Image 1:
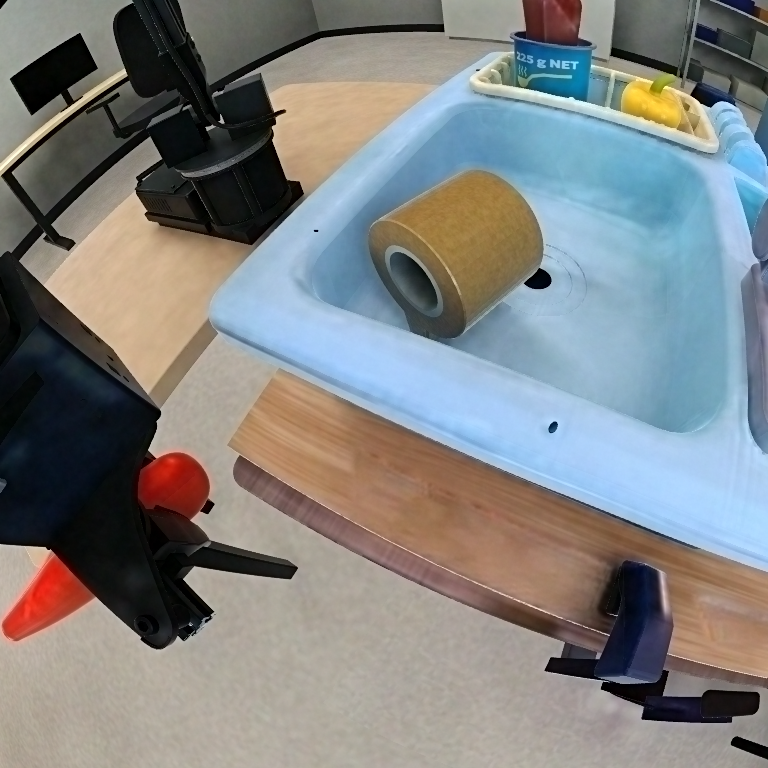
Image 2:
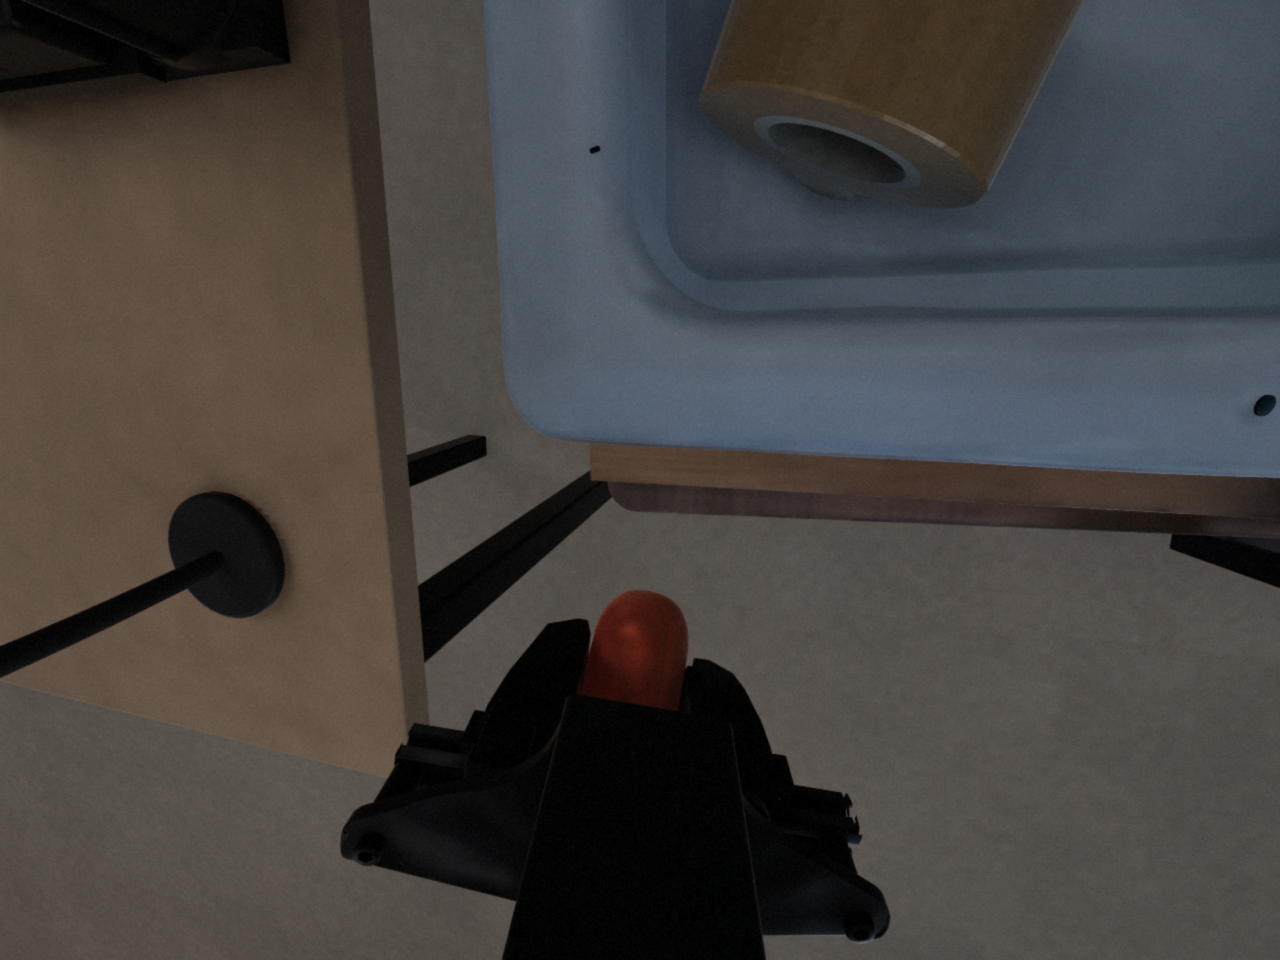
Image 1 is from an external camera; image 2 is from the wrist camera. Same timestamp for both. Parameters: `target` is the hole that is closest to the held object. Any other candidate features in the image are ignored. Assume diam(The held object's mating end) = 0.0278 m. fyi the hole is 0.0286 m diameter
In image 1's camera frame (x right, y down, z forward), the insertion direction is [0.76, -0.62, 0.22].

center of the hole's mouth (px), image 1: (412, 282)
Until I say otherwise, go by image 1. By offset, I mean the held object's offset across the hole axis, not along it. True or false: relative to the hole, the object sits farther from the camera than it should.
True
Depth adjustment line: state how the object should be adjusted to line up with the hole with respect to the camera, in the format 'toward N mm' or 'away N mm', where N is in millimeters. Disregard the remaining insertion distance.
toward 10.9 mm
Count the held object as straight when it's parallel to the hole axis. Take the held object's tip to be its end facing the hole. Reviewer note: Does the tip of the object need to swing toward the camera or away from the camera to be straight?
The tip needs to swing 25.3° toward the camera.
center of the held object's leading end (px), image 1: (200, 466)
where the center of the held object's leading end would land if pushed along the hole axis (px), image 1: (412, 299)
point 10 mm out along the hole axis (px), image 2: (813, 206)
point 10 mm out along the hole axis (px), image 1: (394, 295)
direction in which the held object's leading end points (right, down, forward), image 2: [0.18, -0.98, 0.07]
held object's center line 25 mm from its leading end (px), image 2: (633, 680)
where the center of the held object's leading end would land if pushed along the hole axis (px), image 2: (825, 167)
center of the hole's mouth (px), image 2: (835, 154)
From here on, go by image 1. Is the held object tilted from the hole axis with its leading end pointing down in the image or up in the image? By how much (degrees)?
down, 1.3°
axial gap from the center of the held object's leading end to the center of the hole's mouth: 112.9 mm
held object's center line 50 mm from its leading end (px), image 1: (108, 544)
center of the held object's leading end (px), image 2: (650, 591)
